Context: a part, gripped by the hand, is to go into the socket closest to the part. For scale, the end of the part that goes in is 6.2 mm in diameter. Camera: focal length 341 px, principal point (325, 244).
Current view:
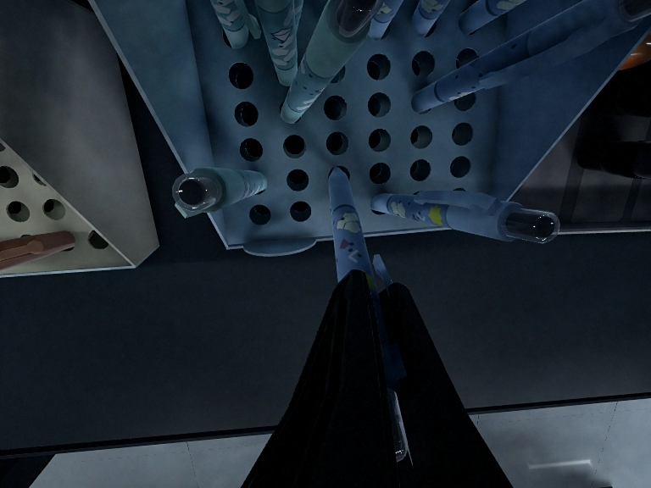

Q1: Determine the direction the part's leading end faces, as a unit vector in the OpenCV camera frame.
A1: [-0.04, -0.56, 0.83]
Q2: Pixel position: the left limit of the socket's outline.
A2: (328, 177)
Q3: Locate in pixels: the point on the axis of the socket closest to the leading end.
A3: (339, 177)
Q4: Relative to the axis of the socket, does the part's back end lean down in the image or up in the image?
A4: down
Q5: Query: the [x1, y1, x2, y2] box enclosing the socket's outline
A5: [328, 165, 350, 187]
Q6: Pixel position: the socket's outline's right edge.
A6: (350, 176)
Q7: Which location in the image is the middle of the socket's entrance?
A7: (339, 177)
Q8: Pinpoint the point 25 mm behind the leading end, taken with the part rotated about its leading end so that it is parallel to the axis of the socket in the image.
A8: (341, 175)
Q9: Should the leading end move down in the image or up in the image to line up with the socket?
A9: down
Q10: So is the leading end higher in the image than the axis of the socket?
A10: yes
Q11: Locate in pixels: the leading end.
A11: (336, 168)
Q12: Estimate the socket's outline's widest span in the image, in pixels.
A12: 22
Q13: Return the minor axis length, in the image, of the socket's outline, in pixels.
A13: 22
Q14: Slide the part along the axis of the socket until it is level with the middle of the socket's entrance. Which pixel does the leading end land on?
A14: (336, 168)
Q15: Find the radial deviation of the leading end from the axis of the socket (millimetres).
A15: 4.8
